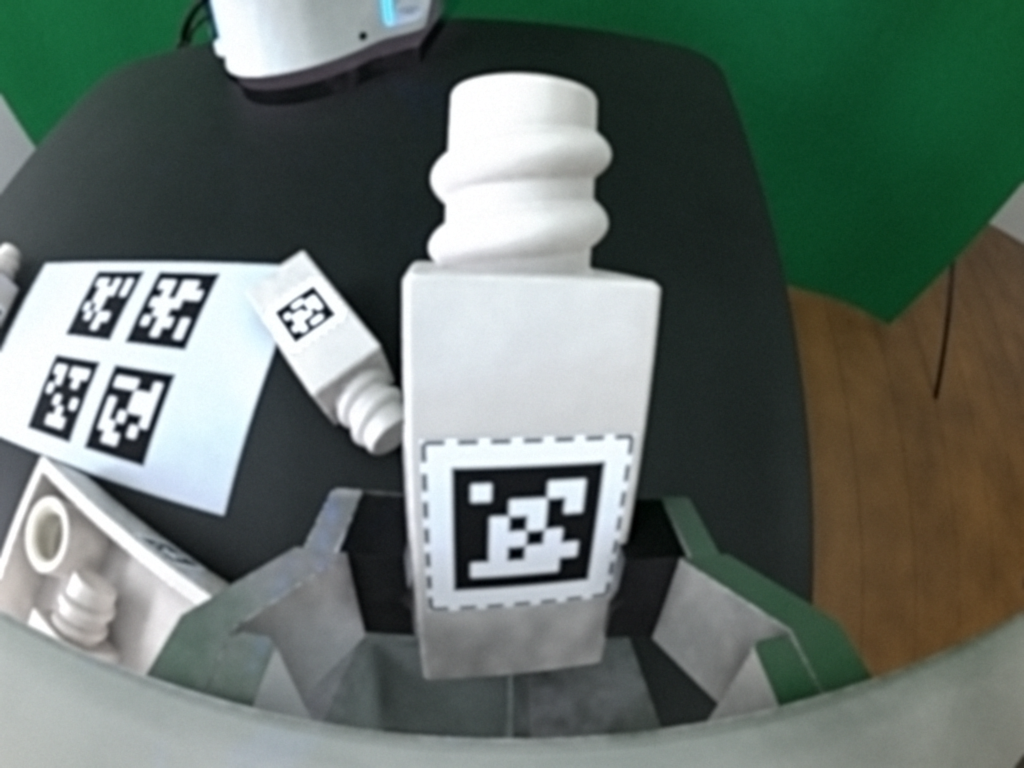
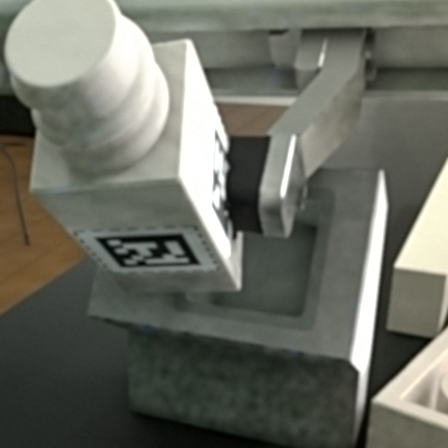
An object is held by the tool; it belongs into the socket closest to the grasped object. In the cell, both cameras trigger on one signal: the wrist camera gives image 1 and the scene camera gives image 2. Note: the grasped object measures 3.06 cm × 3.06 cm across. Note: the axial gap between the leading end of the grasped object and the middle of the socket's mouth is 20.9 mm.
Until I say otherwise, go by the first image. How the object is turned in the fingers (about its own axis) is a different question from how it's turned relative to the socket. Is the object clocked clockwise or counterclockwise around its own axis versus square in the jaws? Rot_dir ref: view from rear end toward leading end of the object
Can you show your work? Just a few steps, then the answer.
Across its leading end, its midline runs from (421, 620) to (578, 608)
Square in the fingers, that would run from (422, 613) to (580, 616)
So it's rolled about 8° counterclockwise
Final answer: Counterclockwise

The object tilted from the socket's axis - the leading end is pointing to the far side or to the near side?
Far side

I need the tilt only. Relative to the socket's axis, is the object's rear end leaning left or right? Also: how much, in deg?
Left, 1 degree

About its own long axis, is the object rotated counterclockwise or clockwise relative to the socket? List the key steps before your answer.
Across its leading end, its midline runs from (421, 620) to (578, 608)
Matched to the socket, that would run from (422, 611) to (580, 617)
So it's rolled about 10° counterclockwise
Final answer: Counterclockwise

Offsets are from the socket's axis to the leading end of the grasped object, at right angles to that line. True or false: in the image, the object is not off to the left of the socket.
True

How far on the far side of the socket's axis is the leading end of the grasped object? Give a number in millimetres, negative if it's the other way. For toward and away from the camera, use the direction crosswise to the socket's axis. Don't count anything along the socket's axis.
1.7

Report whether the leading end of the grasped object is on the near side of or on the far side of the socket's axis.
Far side

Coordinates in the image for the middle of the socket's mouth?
(431, 697)

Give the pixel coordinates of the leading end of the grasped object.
(501, 616)

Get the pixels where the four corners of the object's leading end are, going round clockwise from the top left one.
(420, 572), (559, 563), (601, 664), (424, 682)

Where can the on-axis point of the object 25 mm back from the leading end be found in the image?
(506, 505)

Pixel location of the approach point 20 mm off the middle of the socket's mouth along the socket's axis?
(429, 623)

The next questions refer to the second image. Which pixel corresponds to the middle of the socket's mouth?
(251, 251)

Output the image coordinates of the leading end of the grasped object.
(184, 238)

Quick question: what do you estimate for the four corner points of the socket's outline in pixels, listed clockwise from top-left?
(205, 190), (322, 200), (302, 318), (184, 300)

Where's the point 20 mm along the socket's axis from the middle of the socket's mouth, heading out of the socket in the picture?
(236, 235)

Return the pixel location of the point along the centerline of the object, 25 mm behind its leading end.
(159, 198)

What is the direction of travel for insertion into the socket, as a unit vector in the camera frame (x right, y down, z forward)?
[0.41, 0.19, 0.89]

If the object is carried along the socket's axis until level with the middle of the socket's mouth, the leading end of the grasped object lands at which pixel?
(203, 255)

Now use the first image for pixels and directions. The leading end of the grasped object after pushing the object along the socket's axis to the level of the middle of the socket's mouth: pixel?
(497, 693)
